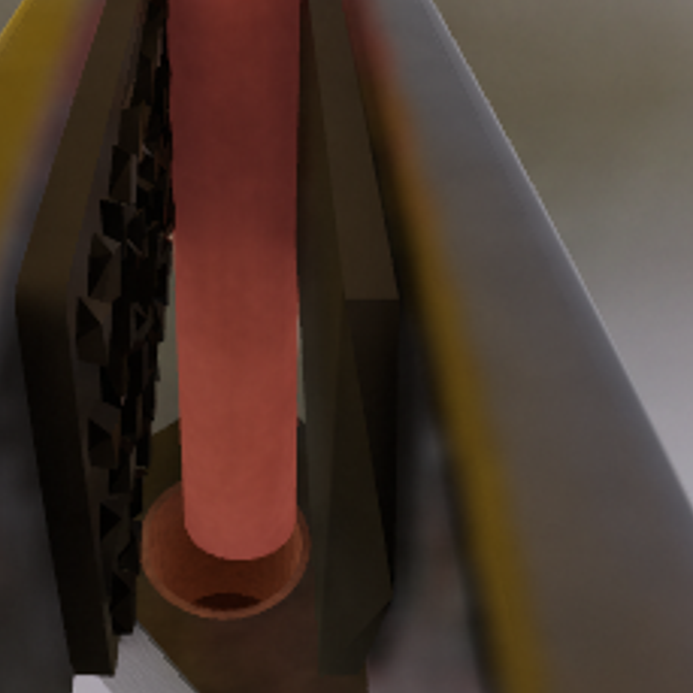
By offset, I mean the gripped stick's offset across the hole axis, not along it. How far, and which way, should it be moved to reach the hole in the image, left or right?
1.6 mm left
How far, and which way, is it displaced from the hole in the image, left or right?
1.6 mm right
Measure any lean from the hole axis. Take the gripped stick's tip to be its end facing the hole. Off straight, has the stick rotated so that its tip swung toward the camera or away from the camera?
Toward the camera
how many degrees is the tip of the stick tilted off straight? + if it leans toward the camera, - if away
+14°
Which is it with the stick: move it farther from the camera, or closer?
Move it closer to the camera, 0.8 mm.
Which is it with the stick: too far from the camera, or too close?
Too far from the camera, 0.8 mm.
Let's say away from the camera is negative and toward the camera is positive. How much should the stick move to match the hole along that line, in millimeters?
+0.8 mm
